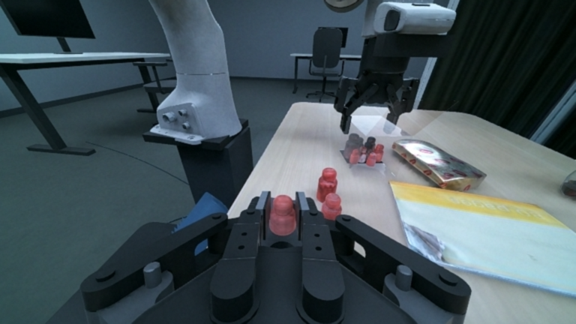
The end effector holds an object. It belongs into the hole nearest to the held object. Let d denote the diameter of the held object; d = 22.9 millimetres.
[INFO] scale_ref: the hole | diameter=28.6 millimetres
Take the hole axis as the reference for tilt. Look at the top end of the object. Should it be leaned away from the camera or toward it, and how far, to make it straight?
Toward the camera, 5 degrees
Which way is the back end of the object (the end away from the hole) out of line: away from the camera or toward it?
Away from the camera
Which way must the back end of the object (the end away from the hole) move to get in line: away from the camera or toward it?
Toward it
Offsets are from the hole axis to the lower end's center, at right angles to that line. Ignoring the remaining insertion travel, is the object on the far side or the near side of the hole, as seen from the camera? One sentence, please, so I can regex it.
It is on the far side.
